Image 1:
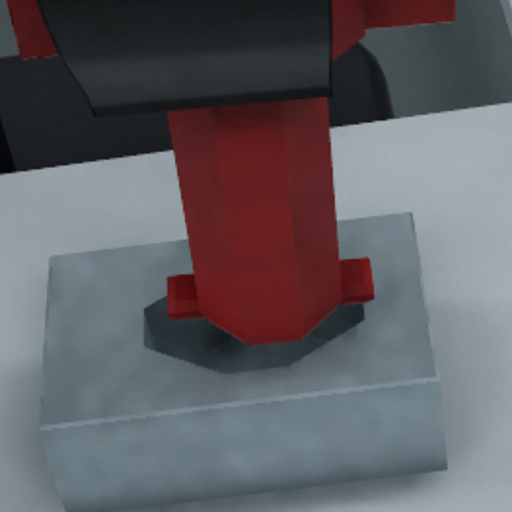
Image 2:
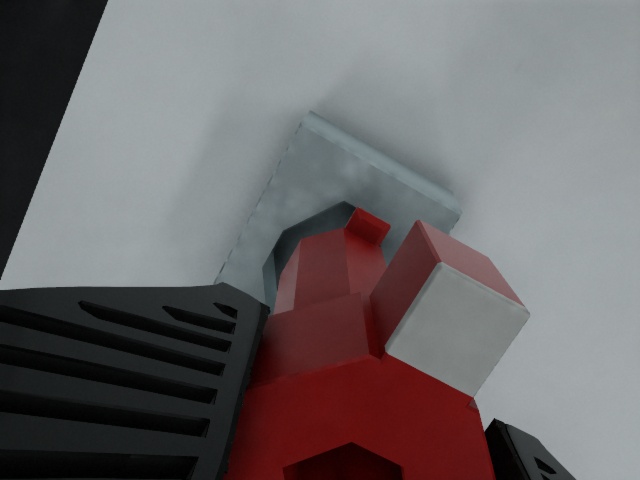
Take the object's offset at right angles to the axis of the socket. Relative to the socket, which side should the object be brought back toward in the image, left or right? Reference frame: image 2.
Left
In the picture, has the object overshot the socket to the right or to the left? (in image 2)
It has overshot to the right.
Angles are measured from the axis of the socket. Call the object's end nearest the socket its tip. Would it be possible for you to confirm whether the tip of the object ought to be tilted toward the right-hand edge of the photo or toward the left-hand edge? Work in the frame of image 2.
It ought to be tilted toward the right-hand edge.
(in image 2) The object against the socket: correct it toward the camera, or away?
away
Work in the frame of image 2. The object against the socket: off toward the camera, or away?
toward the camera
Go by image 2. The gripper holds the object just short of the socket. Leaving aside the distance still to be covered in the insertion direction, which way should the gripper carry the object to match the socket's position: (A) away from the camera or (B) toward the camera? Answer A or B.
A
